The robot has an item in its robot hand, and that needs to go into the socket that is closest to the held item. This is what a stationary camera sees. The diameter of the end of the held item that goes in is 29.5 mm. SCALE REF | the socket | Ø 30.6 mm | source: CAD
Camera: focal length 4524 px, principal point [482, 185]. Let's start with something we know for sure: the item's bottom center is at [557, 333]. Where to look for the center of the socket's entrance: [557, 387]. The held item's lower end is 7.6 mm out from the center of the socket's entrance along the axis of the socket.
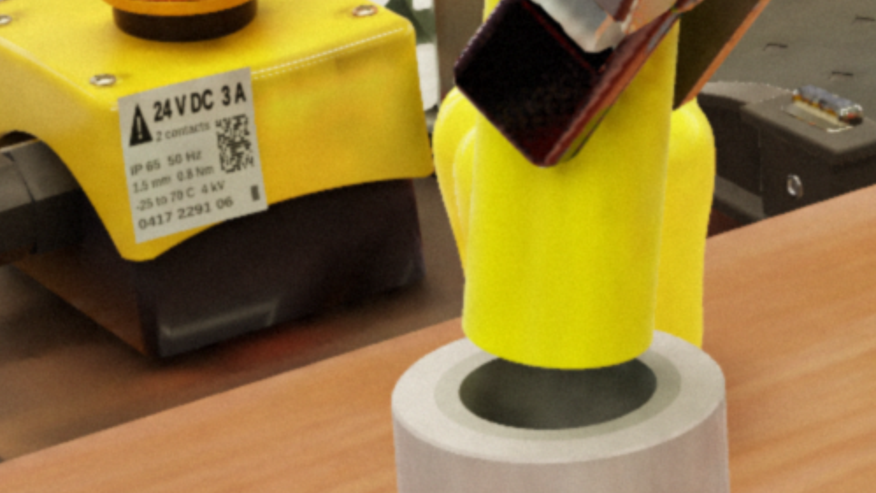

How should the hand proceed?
Tilt the item's tail end 7 deg left, pivoting on its bottom. Move the item 3.2 mm toward the camera. Then push it straight in.
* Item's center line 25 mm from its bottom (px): [568, 180]
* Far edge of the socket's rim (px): [555, 346]
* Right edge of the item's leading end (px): [653, 338]
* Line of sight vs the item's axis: 68 deg
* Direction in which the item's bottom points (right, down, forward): [-0.06, 0.94, 0.34]
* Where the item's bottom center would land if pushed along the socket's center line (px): [560, 378]
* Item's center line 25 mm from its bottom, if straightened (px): [548, 182]
